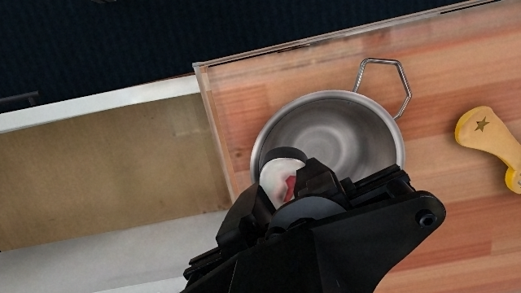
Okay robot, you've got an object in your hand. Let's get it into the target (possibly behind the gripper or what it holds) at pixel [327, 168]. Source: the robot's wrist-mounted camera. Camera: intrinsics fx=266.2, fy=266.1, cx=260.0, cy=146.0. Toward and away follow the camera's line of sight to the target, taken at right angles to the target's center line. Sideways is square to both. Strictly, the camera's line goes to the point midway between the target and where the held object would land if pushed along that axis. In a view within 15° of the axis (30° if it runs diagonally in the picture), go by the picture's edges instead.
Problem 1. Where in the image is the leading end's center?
(287,173)

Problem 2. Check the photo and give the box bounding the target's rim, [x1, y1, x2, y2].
[257, 98, 395, 227]

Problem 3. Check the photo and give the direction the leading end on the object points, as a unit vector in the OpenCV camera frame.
[0.09, -0.28, 0.95]

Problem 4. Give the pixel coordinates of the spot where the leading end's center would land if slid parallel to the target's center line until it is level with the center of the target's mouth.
(286,170)

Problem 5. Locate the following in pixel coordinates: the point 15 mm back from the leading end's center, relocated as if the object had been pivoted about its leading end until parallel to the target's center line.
(290,183)

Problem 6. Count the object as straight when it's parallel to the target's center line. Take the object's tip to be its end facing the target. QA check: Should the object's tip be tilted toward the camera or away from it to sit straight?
The tip should be tilted 4.3° toward the camera.

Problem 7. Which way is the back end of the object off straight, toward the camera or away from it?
Toward the camera, by 4.3°.

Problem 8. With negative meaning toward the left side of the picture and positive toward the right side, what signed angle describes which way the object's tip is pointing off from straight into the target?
+5.7°

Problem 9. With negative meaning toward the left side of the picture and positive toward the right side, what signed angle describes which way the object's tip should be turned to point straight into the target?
-5.7°
